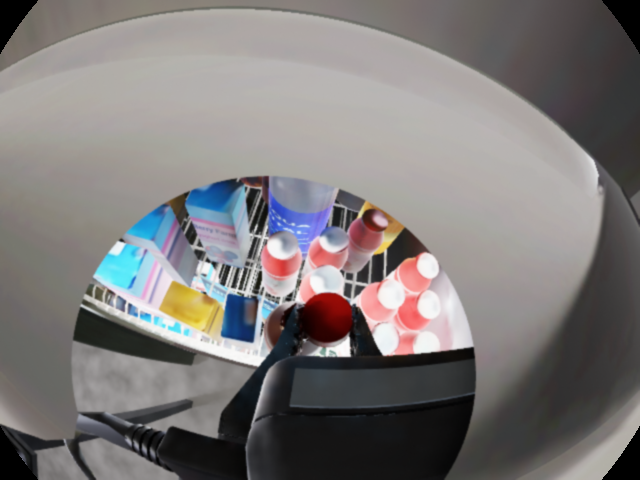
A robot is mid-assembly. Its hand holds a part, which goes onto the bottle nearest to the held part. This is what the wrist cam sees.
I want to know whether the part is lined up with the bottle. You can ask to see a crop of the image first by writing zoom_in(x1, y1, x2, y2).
zoom_in(250, 260, 390, 400)
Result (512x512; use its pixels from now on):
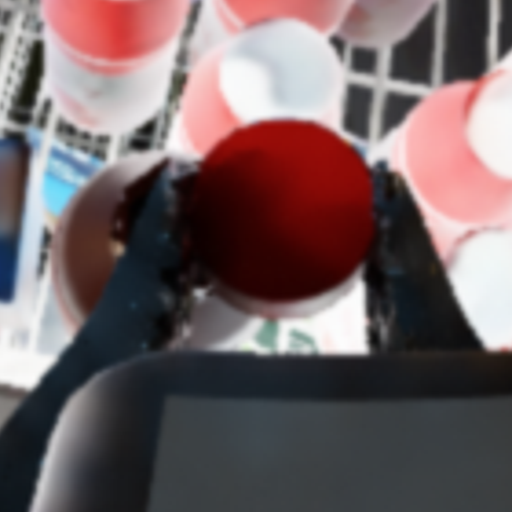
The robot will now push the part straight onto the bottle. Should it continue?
No. Tilt the part's upper end 10.7 deg right, pivoting on its leading end. Move the part 14.4 mm left and 3.3 mm toward the top of the picture. Then push it straight on.
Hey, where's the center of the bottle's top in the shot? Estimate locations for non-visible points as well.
(185, 221)
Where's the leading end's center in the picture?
(281, 227)
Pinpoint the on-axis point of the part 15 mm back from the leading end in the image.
(283, 208)
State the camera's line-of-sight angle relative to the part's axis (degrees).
11.4 deg
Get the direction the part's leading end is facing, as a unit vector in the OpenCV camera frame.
[0.01, 0.50, 0.87]
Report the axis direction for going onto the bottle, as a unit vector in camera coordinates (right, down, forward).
[-0.17, 0.49, 0.85]
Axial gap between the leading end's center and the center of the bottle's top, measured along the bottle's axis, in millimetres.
Can't tell exactly when looking along the axis: probably 3 to 21 mm. A look from the side would help.
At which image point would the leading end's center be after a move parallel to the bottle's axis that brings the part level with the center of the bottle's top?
(266, 242)
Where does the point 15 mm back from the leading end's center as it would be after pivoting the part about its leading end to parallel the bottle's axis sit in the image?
(302, 208)
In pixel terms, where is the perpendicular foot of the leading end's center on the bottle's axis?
(194, 204)
